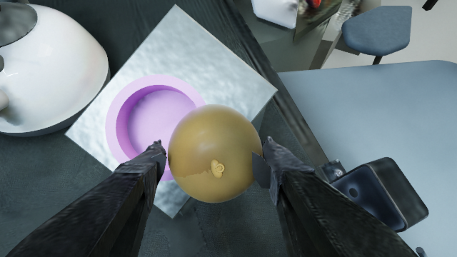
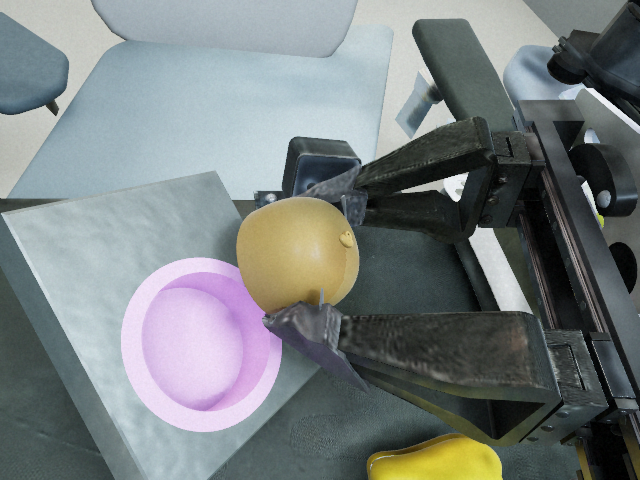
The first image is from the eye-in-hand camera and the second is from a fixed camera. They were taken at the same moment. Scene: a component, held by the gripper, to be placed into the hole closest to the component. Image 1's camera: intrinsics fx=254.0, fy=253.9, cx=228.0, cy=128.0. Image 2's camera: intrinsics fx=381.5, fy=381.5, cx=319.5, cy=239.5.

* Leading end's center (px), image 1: [215, 147]
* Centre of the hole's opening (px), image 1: [160, 127]
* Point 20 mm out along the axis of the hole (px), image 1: [151, 127]
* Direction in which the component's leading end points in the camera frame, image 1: [-0.07, -0.19, 0.98]
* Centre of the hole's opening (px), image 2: [213, 335]
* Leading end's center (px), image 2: [278, 262]
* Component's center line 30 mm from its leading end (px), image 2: [341, 241]
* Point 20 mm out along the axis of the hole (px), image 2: [244, 321]
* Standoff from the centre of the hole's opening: 14.6 mm
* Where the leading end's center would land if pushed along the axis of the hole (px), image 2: [257, 274]
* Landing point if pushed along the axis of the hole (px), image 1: [215, 146]
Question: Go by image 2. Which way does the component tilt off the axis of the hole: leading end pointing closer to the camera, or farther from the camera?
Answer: Closer
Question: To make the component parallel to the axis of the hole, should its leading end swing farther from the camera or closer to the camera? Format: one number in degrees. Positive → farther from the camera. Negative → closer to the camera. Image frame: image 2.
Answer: 8
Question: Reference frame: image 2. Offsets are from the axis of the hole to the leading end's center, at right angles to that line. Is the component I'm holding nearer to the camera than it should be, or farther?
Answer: It's farther than it should be.
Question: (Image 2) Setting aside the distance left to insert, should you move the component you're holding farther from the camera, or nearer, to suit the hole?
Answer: Nearer
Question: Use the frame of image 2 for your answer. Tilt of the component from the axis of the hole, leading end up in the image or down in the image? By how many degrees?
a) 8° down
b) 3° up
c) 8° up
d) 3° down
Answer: c
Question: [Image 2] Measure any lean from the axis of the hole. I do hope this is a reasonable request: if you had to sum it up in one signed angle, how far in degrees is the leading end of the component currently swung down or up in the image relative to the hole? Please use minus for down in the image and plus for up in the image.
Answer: +8°
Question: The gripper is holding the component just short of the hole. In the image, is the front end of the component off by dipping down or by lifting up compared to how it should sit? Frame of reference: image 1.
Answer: up
